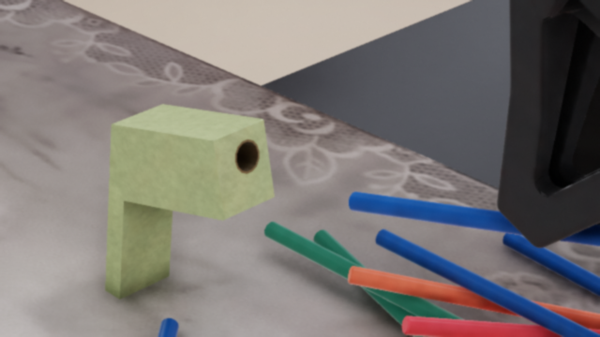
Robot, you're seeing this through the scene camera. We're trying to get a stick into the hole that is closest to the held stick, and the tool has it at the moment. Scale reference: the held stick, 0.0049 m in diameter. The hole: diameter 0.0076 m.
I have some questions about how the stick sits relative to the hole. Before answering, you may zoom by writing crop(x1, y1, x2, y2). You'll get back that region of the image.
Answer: crop(130, 30, 390, 290)
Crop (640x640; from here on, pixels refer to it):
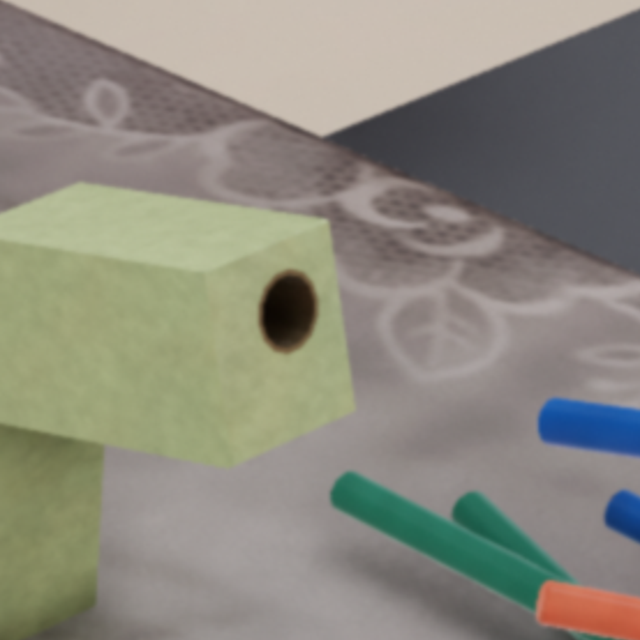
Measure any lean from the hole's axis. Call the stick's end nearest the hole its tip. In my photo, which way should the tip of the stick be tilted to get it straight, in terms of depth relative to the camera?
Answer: Away from the camera
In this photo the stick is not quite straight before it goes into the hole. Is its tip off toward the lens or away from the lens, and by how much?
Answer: Toward the lens, 5°
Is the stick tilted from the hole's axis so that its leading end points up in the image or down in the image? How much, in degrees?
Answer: down, 2 degrees
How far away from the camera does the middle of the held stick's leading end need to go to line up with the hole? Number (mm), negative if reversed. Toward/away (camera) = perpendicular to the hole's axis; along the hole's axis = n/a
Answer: -7.0
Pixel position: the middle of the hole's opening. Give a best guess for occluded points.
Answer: (288, 311)
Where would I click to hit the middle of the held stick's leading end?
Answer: (549, 421)
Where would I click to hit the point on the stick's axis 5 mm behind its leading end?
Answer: (590, 426)
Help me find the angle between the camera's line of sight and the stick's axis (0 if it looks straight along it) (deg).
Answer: 53 degrees
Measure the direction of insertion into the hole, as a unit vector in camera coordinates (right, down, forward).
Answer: [-0.72, -0.12, 0.68]
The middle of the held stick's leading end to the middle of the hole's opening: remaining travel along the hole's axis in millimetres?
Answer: 31.5 mm
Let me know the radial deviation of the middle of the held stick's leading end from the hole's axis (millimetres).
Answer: 9.5 mm
